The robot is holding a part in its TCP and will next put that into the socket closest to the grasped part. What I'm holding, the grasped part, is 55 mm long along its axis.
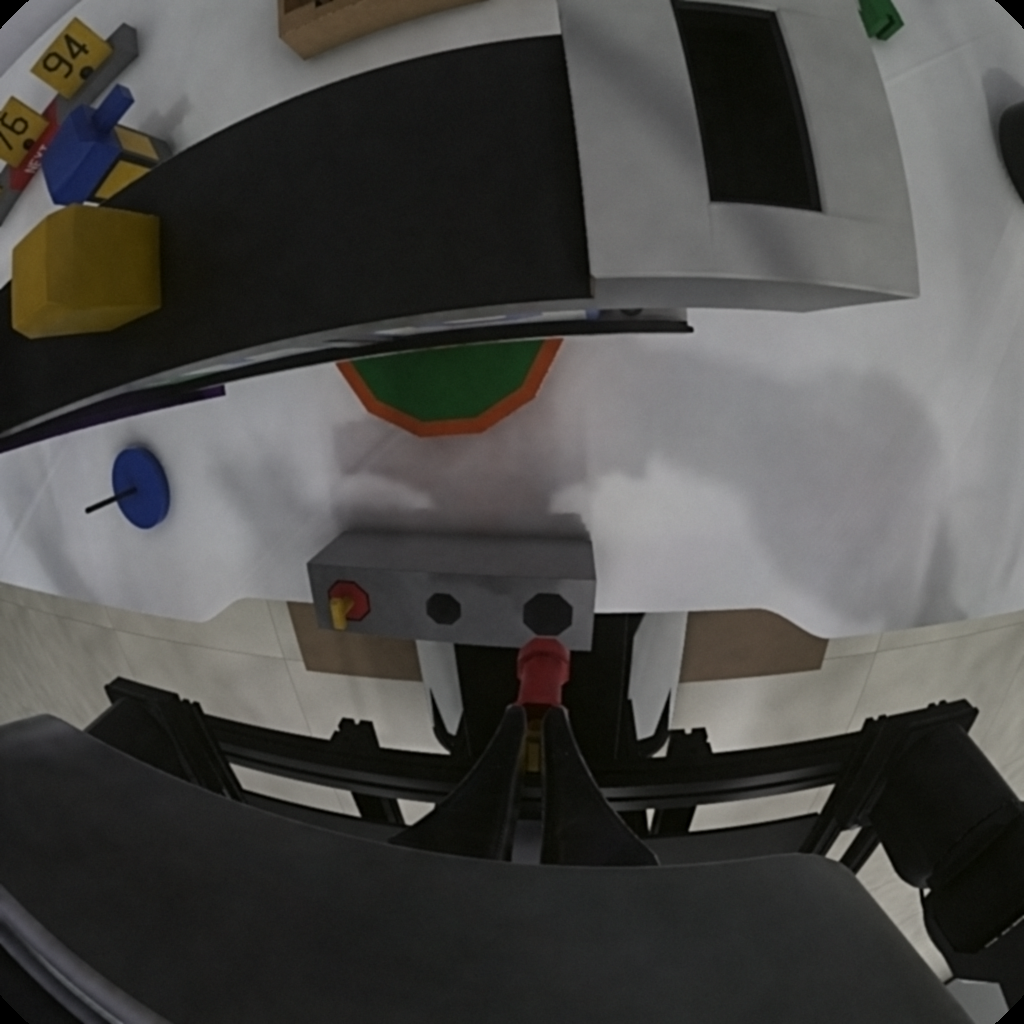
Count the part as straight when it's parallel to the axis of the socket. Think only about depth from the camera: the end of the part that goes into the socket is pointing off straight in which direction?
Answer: Away from the camera
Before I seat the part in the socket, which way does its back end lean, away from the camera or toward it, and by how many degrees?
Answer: Toward the camera, by 2 degrees.
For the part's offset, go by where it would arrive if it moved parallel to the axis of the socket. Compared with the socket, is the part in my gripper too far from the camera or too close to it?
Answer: It's too far from the camera.
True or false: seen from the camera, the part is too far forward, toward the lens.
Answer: False
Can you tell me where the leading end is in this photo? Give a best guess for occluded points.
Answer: x=544, y=657
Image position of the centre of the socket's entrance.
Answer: x=547, y=615
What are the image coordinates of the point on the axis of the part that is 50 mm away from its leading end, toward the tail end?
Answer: x=534, y=746
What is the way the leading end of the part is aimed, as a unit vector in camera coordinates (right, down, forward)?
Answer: [0.12, -0.29, 0.95]
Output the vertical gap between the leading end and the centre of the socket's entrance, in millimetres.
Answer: 26.3 mm
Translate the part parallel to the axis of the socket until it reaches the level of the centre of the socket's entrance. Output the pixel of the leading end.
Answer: x=547, y=622
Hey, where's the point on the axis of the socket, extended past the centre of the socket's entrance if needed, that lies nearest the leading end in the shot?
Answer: x=544, y=649
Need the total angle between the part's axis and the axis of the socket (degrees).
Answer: 2°
